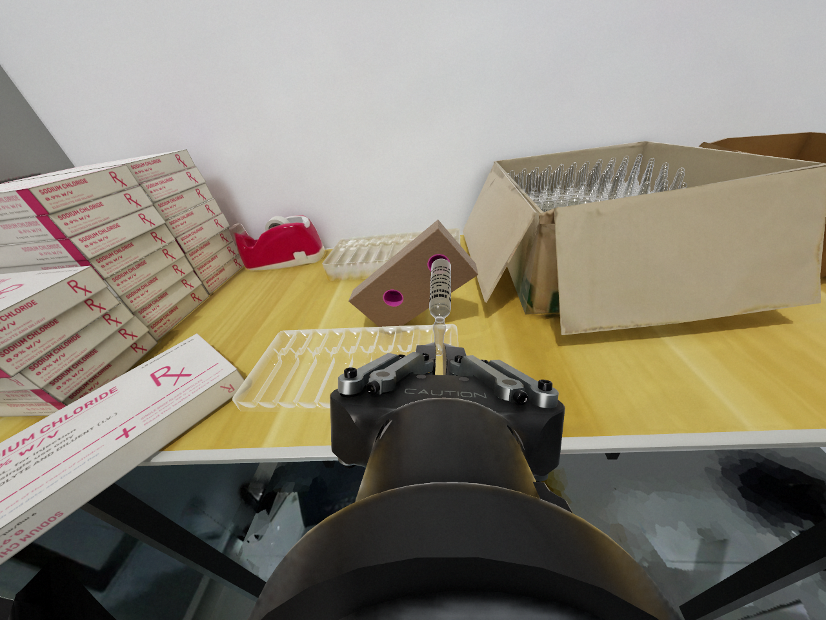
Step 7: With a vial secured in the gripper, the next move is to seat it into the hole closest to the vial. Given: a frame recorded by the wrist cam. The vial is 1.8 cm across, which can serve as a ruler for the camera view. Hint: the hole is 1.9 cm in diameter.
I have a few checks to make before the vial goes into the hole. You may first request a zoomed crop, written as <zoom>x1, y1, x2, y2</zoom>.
<zoom>380, 230, 480, 330</zoom>
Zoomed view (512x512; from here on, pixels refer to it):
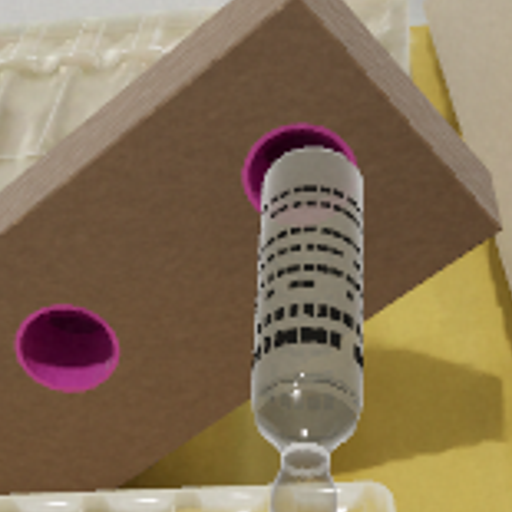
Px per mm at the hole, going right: 5.5
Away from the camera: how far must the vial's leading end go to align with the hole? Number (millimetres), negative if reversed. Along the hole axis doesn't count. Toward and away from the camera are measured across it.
1.8
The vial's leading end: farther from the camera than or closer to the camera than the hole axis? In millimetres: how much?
Closer, 1.8 mm
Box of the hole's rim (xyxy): [248, 129, 351, 221]
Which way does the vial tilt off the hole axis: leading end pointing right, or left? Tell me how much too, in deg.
Right, 2°
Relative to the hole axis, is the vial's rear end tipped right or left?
Left
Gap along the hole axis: 4.9 mm
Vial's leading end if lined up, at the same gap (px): [300, 189]
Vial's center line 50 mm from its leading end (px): [306, 401]
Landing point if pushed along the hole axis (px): [312, 167]
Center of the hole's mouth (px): [300, 176]
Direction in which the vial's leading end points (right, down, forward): [0.08, -0.80, 0.60]
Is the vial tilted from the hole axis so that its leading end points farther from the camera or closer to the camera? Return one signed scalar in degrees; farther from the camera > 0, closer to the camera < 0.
-17
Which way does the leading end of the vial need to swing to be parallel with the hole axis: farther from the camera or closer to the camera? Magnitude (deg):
Farther, 17°
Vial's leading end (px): [313, 180]
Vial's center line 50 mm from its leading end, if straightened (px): [315, 334]
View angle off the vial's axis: 45°
